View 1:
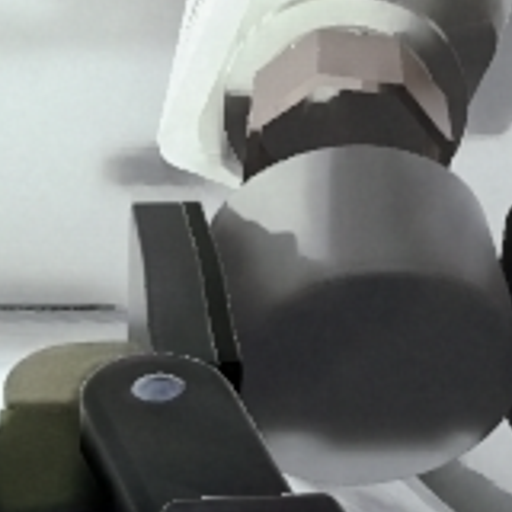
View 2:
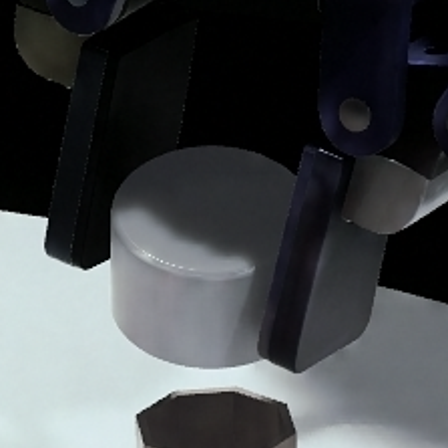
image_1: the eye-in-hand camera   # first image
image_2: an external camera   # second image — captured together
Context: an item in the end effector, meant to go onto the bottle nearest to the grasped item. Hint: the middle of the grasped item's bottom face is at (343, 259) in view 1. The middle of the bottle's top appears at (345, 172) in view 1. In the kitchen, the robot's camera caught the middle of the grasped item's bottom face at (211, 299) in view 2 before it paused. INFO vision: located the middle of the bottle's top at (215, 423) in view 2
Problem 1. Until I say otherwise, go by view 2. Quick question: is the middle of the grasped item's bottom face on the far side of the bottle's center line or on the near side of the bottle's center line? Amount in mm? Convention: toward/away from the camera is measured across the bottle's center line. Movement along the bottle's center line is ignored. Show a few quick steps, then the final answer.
View 2: leading end at (211, 299), bottle at (215, 423)
View 1: leading end at (343, 259), bottle at (345, 172)
Let g be the gap along the axis, d the offset away from view 2's camera, and s the offset to the right in view 2
s ≈ -0.2 mm
In view 2 it looks 18.3 mm out along the axis: 0.88 g + 0.48 d = 18.3
In view 1 it looks 9.0 mm out along the axis: 0.45 g - 0.79 d - 0.42 s = 9.0
Solving: g = 20.6 mm, d = 0.4 mm
Answer: 0.4 mm to the far side

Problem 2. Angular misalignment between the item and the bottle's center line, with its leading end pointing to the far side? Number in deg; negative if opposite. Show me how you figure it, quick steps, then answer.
If it were straight, the item would be seen about 63° from end-on
It's seen about 48° from end-on
Its back end leans 63 - 48 = 15° to the near side, so its leading end points to the far side
Answer: 15

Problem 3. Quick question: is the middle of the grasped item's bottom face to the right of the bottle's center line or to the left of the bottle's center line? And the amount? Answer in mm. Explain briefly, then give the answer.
Leading end at (211, 299), bottle at (215, 423)
Gap along the axis ≈ 20.6 mm
Pushed straight on, it lands at (213, 421)
Its miss has a component of 1.3 px left
Scale that way ≈ 6.64 px/mm
Offset = 1.3 / 6.64 = 0.2 mm
Answer: 0.2 mm left

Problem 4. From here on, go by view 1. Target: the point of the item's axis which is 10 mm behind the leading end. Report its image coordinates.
(358, 327)

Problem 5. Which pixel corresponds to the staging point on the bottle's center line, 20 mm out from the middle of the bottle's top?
(346, 259)

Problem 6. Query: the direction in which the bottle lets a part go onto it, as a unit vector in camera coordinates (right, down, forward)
[0.13, -0.43, 0.89]

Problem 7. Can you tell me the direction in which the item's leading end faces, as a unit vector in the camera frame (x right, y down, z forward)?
[-0.03, -0.61, 0.79]

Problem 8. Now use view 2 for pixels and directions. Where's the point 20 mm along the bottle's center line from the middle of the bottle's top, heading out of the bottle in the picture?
(212, 304)

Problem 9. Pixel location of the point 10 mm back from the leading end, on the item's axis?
(211, 249)

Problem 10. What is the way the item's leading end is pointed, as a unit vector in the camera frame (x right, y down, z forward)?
[0.03, 0.74, 0.67]

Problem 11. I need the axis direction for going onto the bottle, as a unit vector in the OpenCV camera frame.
[0.04, 0.89, 0.45]

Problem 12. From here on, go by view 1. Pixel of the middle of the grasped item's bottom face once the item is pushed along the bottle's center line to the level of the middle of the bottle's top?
(341, 170)
